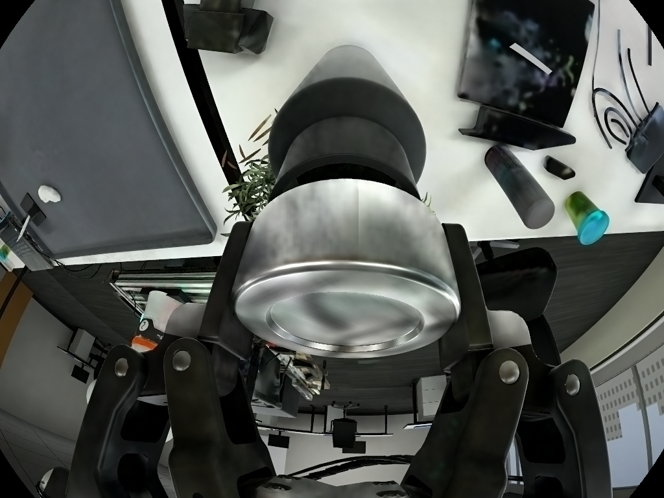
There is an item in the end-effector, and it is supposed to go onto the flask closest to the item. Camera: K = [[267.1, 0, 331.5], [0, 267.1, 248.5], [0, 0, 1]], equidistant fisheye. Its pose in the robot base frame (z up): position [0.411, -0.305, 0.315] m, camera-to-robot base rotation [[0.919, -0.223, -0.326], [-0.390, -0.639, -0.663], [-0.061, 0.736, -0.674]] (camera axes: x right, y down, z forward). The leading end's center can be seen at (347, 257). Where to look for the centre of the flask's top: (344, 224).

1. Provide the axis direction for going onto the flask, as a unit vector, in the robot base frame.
[0.00, 0.00, -1.00]
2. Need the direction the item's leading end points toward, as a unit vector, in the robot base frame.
[0.03, 0.07, -1.00]
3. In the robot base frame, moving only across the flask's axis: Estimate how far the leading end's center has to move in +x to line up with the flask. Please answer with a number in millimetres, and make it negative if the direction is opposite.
0.1
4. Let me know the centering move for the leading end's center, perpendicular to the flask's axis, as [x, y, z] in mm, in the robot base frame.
[0.1, 3.3, 0.0]
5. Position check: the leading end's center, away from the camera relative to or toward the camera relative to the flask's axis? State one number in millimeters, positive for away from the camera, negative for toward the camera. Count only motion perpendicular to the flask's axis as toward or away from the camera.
3.1
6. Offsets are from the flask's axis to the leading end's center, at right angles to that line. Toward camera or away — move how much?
3.1 mm toward the camera.
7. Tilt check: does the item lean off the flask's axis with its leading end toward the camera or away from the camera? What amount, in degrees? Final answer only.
toward, 4°
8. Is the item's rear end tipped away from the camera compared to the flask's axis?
yes
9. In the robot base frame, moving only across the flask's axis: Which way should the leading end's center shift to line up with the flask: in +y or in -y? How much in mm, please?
+y, 3.3 mm
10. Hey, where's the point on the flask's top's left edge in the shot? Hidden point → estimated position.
(267, 223)
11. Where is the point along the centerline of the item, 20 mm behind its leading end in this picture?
(344, 320)
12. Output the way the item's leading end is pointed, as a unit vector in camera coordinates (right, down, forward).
[0.06, -0.78, 0.62]
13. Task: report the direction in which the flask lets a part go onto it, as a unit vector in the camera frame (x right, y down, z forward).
[0.06, -0.74, 0.67]
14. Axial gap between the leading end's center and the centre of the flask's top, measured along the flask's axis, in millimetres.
10.5 mm
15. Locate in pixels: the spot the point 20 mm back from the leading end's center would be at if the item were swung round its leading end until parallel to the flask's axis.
(345, 318)
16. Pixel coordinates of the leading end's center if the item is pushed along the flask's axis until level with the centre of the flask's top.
(348, 232)
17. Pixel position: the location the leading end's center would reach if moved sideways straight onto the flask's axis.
(343, 249)
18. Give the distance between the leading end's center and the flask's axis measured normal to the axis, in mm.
3.3 mm
